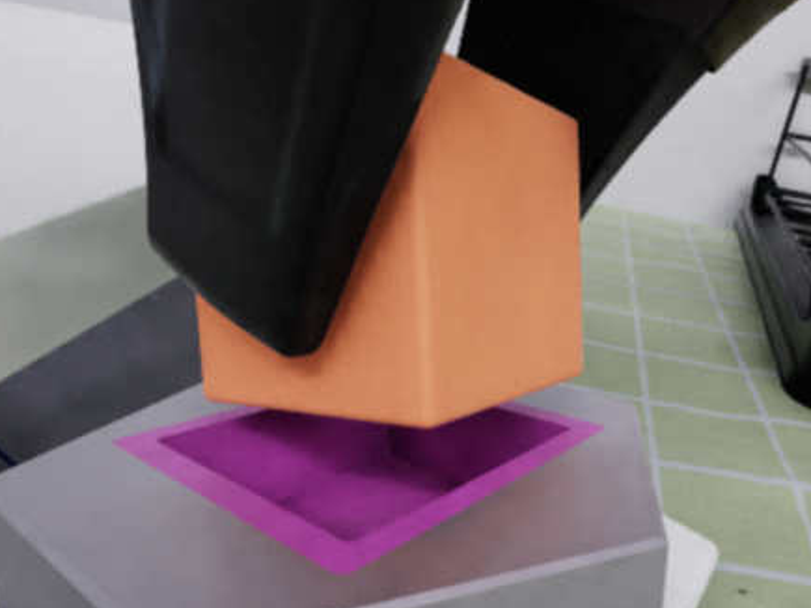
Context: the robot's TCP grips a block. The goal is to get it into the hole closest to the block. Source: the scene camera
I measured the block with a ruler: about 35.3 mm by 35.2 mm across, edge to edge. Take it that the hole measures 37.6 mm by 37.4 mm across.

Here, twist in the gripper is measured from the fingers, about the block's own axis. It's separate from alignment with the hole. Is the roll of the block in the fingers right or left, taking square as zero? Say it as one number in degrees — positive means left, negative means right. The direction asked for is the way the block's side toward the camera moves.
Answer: -0.3
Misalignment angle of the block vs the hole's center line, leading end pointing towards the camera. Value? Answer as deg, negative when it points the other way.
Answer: +7.6
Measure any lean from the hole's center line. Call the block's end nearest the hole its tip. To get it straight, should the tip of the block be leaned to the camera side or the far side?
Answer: Lean it 7.6° to the far side.
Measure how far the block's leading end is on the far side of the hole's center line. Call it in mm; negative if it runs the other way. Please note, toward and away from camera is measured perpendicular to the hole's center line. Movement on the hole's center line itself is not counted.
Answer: +1.5
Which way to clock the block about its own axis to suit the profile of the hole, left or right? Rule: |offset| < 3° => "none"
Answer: left
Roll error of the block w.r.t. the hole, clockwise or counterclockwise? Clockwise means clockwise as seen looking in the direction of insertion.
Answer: counterclockwise
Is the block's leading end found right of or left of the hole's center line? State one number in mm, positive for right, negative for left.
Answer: +4.5
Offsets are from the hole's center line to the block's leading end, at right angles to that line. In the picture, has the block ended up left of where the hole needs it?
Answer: No
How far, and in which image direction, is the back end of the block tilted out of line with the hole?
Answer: 1.8° to the left
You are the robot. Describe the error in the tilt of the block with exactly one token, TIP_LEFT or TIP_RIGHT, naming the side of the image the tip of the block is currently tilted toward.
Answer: TIP_RIGHT
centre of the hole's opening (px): (375, 433)
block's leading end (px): (409, 388)
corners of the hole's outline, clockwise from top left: (153, 439), (387, 376), (572, 428), (350, 544)
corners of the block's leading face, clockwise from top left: (200, 403), (398, 365), (585, 376), (430, 433)
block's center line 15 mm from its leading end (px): (404, 274)
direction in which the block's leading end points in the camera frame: [0.02, 0.99, 0.11]
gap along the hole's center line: 5.5 mm
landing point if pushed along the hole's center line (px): (409, 427)
